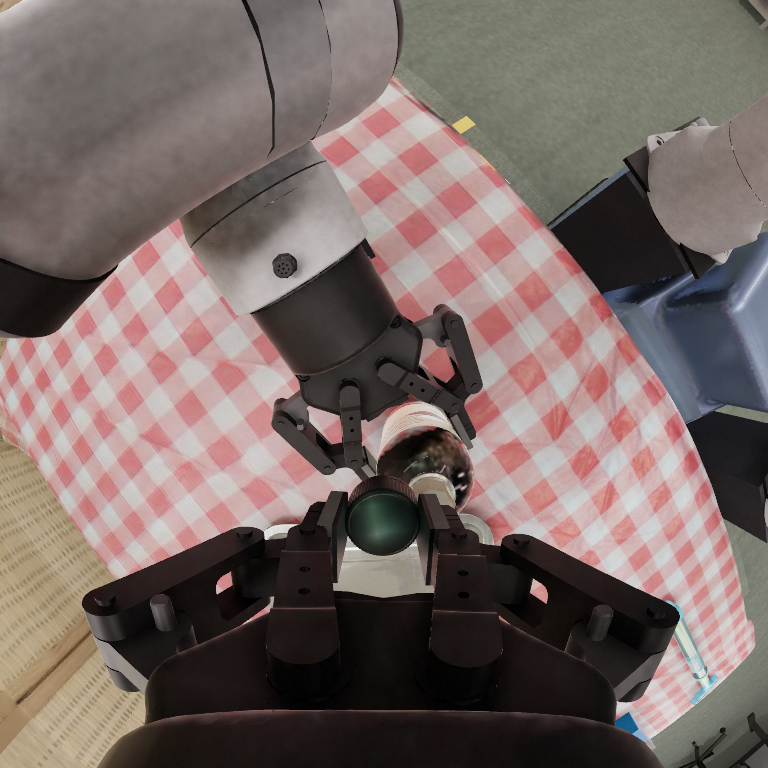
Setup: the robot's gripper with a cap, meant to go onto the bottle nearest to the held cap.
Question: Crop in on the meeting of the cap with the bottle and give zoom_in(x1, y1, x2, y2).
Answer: zoom_in(250, 320, 500, 570)
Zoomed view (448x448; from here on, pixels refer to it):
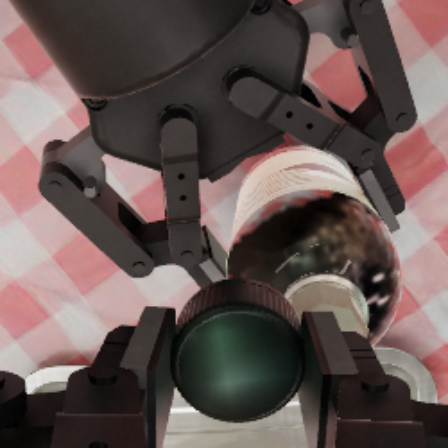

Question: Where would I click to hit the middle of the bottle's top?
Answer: (326, 337)

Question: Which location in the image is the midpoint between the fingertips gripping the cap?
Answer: (237, 359)

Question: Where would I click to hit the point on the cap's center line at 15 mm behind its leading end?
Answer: (238, 363)

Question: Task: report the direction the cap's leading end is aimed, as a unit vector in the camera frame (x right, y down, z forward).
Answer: [0.00, -0.08, 1.00]

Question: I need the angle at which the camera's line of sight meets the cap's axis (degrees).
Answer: 23°

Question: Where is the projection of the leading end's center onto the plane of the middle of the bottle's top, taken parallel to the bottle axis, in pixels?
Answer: (242, 289)

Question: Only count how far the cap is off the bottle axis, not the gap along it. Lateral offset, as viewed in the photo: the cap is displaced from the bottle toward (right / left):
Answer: Left

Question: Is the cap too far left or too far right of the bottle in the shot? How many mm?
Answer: Left, 22.9 mm

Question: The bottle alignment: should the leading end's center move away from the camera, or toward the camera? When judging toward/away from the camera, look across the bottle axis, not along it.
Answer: Away

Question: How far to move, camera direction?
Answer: 17.1 mm away from the camera.

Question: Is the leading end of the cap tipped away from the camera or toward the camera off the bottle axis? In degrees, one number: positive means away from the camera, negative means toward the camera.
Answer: 0
